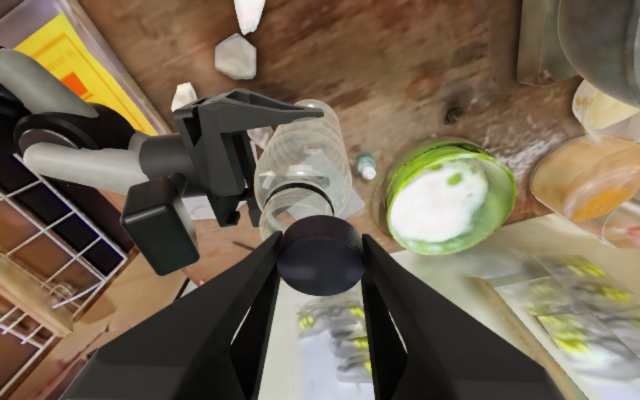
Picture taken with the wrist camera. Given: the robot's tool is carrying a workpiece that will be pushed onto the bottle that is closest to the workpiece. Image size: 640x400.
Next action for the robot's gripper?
Move the workpiece 13 mm left and 2 mm to the near side. Then guide it straight on.
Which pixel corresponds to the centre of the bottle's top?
(296, 233)
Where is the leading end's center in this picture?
(321, 247)
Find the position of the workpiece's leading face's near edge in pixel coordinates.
(325, 214)
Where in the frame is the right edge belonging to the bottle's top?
(333, 236)
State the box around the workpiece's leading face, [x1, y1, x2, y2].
[281, 214, 362, 274]
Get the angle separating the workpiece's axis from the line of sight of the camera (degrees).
44
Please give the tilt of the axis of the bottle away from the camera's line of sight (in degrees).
41
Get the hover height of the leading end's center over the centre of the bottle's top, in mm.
6
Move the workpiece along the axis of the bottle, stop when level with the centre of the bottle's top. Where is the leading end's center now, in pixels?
(321, 238)
